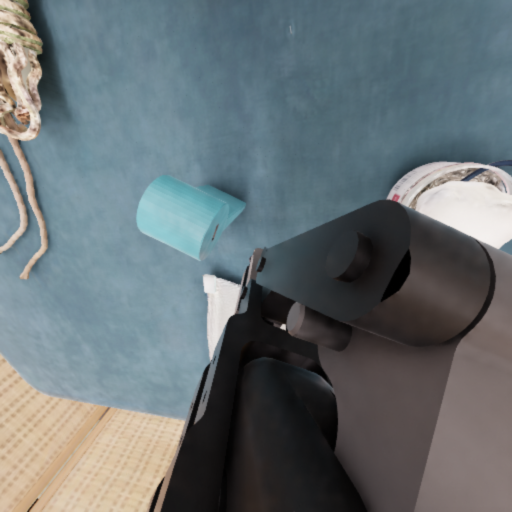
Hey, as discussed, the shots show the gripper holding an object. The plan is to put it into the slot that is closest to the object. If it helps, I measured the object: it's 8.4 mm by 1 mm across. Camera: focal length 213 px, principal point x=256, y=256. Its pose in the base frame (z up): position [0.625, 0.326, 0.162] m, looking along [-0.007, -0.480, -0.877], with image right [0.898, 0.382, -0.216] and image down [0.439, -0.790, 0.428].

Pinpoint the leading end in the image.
x=249, y=258
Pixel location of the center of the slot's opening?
x=215, y=232
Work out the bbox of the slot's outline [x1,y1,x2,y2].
[211, 223, 219, 241]
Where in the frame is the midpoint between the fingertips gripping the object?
x=266, y=273
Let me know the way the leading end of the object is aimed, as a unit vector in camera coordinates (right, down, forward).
[-0.90, -0.43, 0.02]
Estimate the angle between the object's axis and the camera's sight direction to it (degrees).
88°
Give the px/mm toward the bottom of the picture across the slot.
1.7
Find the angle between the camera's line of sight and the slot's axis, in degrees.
77°
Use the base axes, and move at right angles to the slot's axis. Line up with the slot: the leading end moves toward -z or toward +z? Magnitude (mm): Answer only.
-z, 2.4 mm
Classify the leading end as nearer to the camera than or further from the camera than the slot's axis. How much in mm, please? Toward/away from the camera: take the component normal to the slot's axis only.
Unclear from this view: somewhere between 9.0 mm nearer and 3.0 mm further. A closer look or another angle would help.
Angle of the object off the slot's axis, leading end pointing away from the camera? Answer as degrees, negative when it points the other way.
1
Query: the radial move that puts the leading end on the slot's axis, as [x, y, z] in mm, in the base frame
[0.0, 3.8, -2.4]
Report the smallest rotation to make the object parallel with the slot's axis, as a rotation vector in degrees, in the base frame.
[0, 0, -1]
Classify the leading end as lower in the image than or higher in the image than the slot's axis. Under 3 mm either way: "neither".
lower
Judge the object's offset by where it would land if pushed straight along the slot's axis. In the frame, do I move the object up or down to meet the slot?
up
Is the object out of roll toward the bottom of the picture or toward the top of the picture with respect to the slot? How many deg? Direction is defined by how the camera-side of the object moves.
Can't tell exactly from this view: probably between 1° down and 34° down. I'd look again from closer, or from another side.
